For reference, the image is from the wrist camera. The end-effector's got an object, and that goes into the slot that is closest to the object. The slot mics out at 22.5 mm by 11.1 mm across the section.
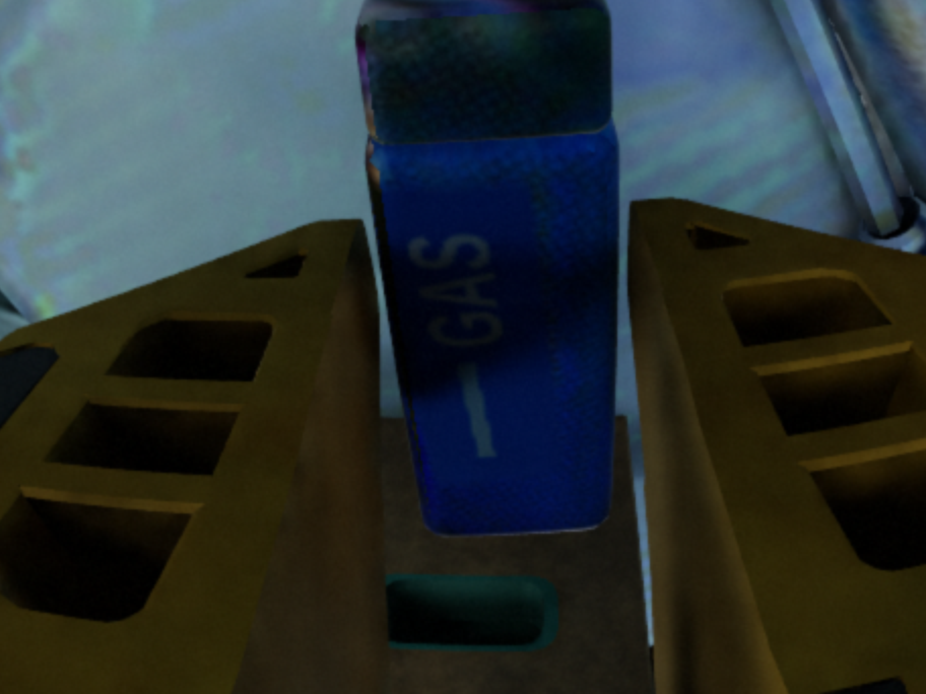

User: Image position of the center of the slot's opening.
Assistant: (460, 612)
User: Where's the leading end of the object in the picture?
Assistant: (516, 510)
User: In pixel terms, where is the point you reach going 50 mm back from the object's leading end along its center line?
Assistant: (493, 169)
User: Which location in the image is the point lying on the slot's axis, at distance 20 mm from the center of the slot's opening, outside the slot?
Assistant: (452, 535)
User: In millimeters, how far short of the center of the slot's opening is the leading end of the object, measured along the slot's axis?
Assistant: 28 mm
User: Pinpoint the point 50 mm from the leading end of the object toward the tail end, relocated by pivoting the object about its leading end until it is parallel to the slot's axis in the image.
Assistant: (506, 169)
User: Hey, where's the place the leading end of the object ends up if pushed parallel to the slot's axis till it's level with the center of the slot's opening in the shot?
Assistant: (519, 620)
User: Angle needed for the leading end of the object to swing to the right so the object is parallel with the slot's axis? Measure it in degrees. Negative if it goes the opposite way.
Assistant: -1
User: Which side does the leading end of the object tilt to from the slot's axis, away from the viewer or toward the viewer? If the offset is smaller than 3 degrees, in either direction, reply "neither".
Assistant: neither
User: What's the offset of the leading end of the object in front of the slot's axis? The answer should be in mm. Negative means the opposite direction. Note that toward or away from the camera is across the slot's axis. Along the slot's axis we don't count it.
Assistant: 2
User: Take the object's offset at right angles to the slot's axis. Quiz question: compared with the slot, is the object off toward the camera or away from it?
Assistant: Toward it
